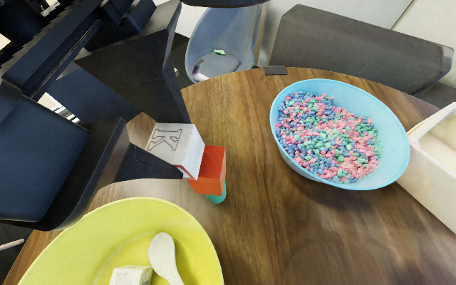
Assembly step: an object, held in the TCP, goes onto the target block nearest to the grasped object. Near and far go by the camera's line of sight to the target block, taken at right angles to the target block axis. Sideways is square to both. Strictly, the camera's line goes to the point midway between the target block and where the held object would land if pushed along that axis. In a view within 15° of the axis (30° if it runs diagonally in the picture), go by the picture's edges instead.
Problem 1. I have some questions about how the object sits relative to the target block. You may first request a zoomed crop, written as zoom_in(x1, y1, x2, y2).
zoom_in(140, 80, 270, 210)
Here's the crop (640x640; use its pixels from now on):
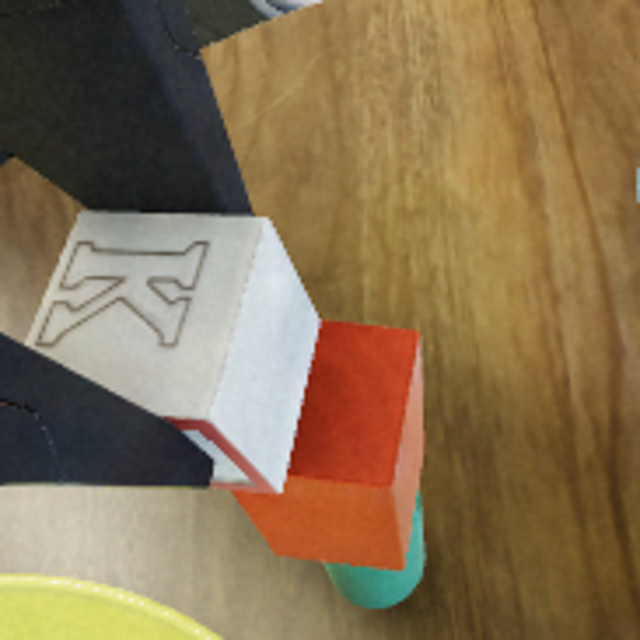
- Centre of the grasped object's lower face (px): (218, 396)
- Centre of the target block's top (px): (320, 393)
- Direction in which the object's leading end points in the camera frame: [0.12, 0.49, 0.86]
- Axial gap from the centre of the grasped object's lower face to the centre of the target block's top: 4.4 mm
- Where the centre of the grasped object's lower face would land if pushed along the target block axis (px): (224, 407)
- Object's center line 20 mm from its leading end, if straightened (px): (187, 339)

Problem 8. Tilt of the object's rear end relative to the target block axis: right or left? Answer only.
Left

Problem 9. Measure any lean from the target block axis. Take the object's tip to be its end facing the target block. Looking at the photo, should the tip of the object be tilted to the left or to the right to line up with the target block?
To the left.
